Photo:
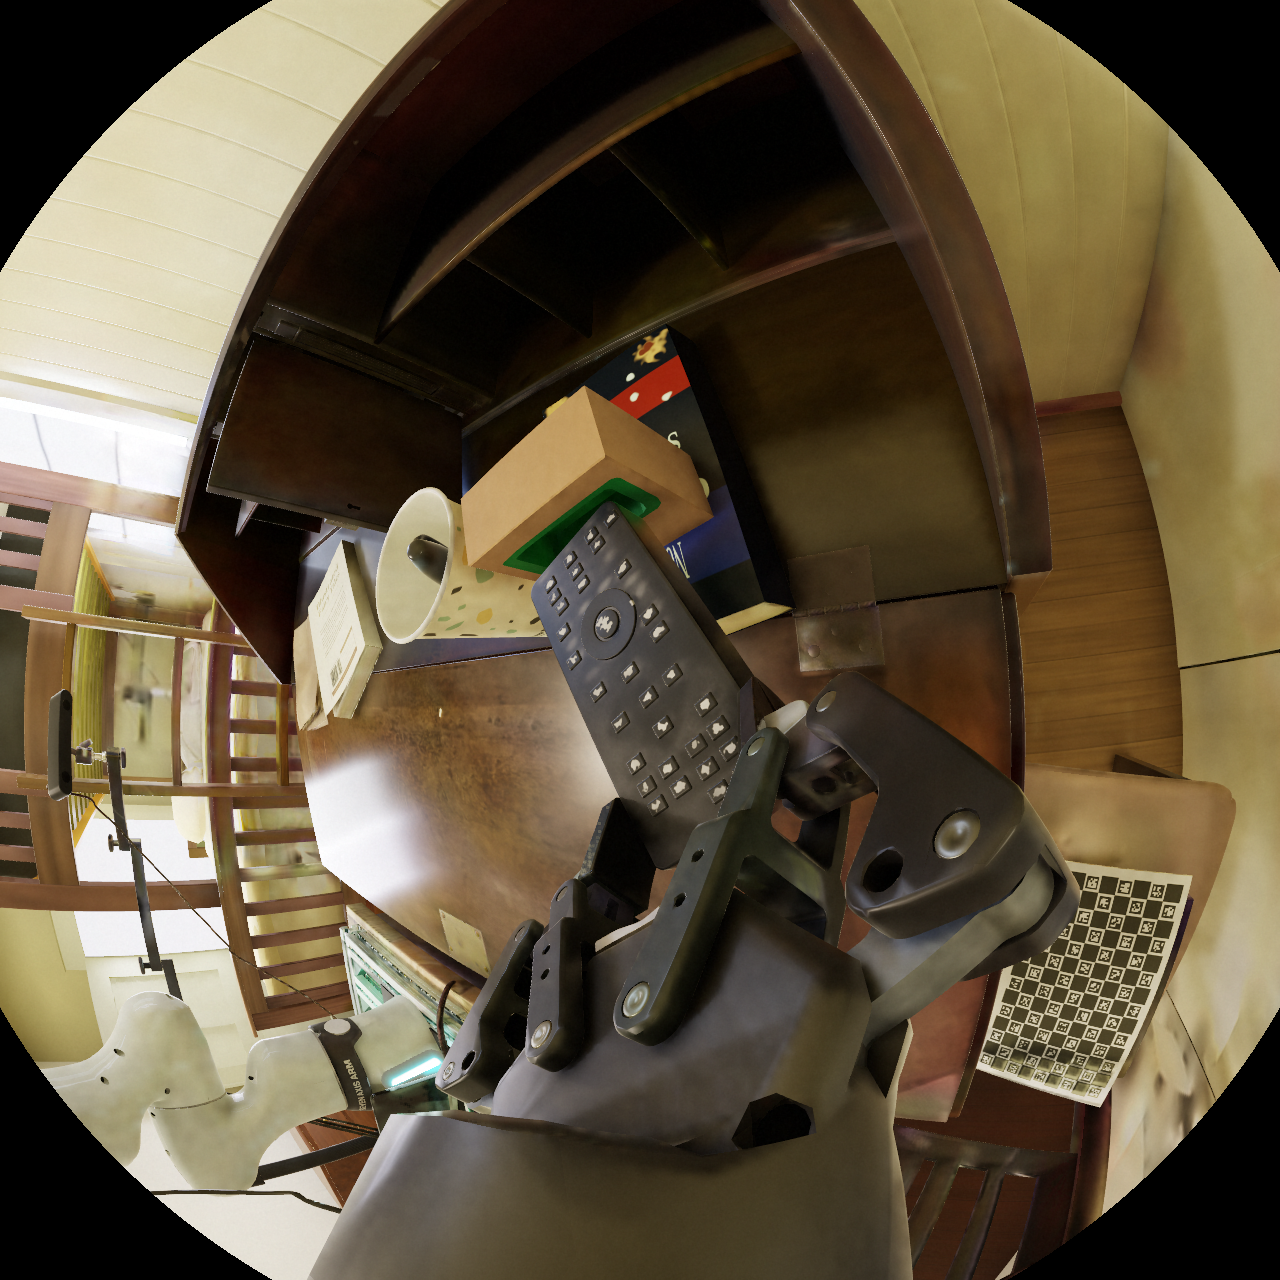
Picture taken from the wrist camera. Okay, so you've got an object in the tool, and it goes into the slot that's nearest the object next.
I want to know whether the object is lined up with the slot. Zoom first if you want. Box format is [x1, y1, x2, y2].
[370, 350, 950, 930]
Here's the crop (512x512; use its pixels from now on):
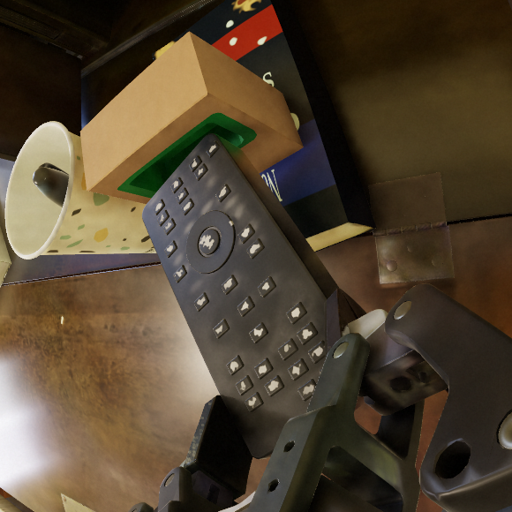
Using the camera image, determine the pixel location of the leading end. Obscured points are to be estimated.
(189, 179)
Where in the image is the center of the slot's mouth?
(185, 161)
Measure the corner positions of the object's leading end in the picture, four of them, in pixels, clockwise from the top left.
(208, 130), (239, 149), (173, 221), (140, 209)
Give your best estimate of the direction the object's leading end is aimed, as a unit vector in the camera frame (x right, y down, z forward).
[-0.42, -0.73, 0.55]
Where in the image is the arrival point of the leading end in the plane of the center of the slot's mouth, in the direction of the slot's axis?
(185, 161)
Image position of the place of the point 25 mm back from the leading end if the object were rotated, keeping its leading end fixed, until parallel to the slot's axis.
(200, 223)
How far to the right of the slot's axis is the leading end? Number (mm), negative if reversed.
0
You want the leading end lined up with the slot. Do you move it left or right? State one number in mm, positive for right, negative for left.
0
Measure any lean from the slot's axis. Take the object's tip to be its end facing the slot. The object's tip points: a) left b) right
a
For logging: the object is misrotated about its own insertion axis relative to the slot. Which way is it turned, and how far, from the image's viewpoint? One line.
clockwise 2 degrees
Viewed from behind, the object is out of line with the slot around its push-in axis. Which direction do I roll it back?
Counterclockwise
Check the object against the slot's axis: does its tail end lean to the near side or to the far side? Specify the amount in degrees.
17° to the near side
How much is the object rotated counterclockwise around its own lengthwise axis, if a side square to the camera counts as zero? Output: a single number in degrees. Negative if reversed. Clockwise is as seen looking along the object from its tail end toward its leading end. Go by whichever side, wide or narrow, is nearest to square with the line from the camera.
26
